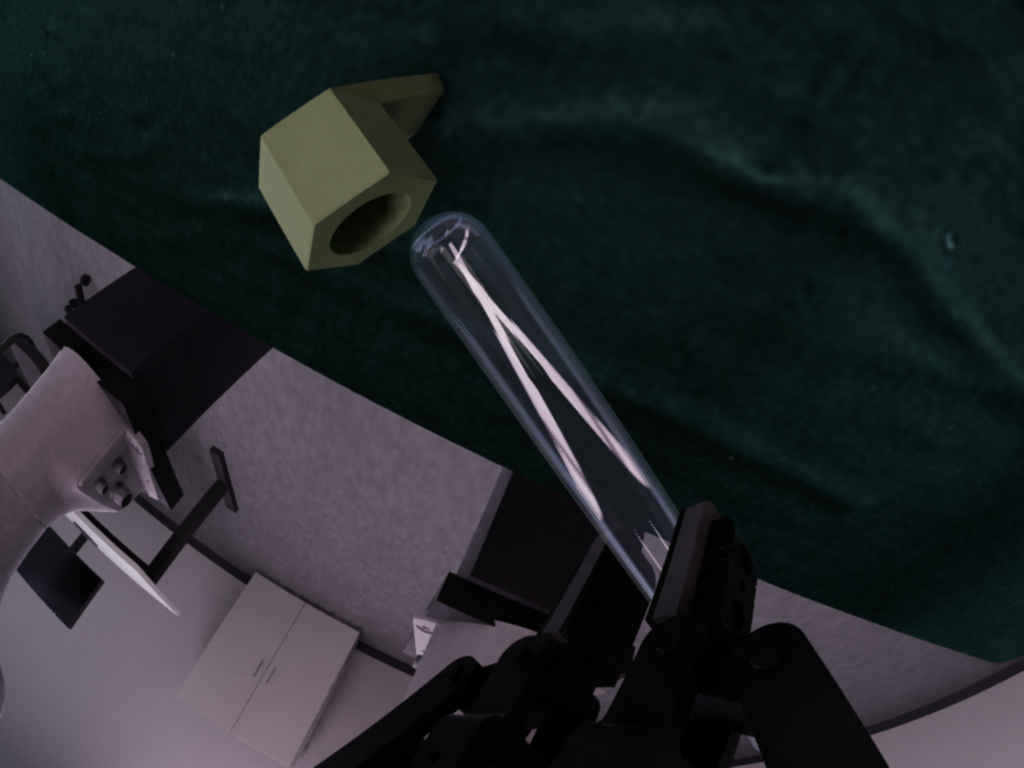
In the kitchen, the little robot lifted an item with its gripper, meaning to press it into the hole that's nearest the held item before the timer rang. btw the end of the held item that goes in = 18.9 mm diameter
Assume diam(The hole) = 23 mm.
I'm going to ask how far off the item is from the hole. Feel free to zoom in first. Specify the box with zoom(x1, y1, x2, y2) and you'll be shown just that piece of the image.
zoom(280, 60, 680, 460)
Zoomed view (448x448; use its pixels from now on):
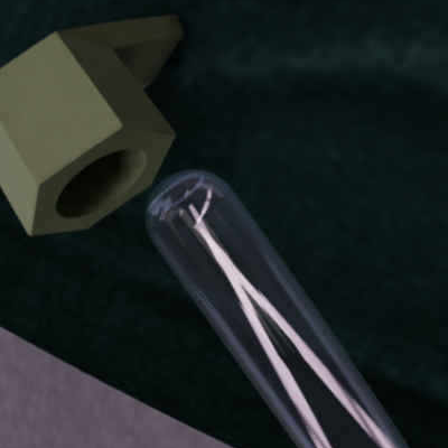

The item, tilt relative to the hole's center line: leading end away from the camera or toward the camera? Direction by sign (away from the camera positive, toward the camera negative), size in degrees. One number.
-4.5

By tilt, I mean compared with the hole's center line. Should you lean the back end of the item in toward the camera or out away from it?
toward

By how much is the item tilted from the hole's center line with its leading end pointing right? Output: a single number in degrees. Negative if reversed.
-0.6

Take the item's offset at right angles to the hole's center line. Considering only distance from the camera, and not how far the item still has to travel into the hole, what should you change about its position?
Move it farther from the camera

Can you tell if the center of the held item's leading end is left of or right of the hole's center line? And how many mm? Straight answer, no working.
Right, 11.7 mm

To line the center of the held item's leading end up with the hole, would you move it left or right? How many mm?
Left, 11.7 mm

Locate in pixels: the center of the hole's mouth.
[102, 184]

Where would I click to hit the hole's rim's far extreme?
[115, 199]

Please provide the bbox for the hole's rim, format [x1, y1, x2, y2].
[56, 148, 146, 217]

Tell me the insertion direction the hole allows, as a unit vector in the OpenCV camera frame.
[-0.57, -0.82, -0.01]

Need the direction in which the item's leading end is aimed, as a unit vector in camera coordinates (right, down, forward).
[-0.57, -0.81, -0.08]

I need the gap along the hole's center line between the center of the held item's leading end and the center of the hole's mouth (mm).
10.8 mm

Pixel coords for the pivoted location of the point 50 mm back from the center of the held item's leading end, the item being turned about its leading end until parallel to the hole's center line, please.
[310, 386]

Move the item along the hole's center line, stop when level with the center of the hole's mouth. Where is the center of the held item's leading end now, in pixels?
[139, 141]
